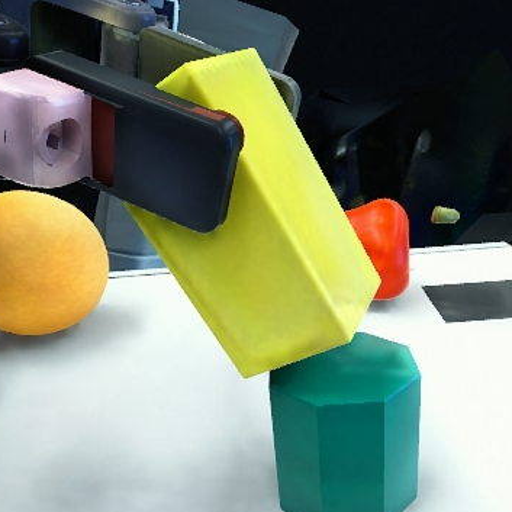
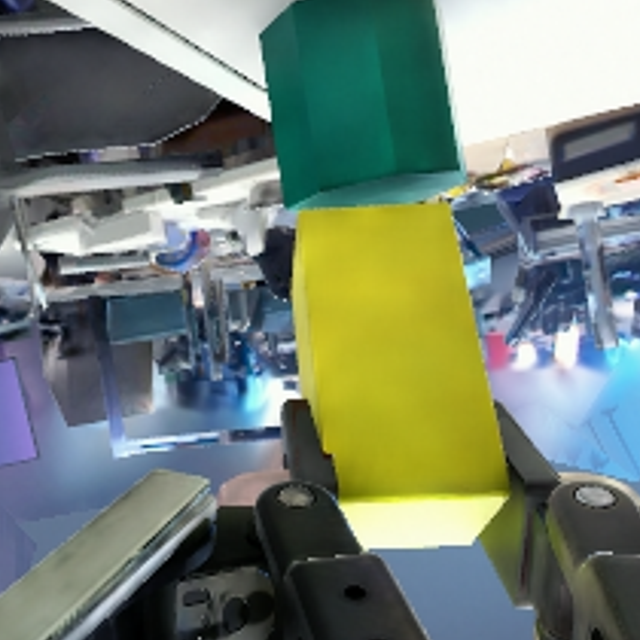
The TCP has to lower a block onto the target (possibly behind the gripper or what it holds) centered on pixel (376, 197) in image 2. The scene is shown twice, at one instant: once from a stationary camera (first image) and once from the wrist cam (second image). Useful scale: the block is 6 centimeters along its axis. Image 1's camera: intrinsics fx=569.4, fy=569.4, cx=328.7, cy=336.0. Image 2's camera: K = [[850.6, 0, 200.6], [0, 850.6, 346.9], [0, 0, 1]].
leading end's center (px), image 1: (315, 329)
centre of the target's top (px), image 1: (342, 363)
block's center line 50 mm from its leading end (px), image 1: (197, 136)
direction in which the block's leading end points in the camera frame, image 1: [0.49, 0.81, 0.33]
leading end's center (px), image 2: (364, 248)
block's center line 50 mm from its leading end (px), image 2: (398, 473)
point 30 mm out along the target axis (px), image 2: (397, 334)
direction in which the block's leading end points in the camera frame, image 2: [-0.03, -0.88, 0.48]
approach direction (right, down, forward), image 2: [-0.14, -0.99, 0.04]
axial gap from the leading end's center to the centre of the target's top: 11.2 mm
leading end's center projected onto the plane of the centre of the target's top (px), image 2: (356, 195)
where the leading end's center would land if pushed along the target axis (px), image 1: (317, 370)
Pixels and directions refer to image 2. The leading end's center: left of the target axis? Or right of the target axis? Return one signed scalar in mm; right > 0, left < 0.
-4.1
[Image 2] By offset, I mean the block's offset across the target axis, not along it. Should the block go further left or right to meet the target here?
right
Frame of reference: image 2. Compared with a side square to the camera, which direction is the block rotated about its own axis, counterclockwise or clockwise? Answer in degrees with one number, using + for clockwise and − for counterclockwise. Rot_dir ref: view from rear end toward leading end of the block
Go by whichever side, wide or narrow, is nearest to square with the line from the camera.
11.6
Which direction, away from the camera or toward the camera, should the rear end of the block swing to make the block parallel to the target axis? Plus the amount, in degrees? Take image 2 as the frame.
away, 27.3 degrees
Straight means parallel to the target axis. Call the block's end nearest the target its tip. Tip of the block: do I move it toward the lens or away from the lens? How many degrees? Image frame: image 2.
Toward the lens, 27.3°
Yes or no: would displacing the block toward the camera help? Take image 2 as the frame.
No
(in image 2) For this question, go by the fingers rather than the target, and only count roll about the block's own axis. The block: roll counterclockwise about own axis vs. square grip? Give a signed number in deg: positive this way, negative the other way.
-0.1
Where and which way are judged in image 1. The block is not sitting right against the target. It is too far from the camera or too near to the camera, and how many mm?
Too near to the camera, by 3.4 mm.
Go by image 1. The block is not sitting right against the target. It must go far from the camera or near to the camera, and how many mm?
Far from the camera, by 3.4 mm.
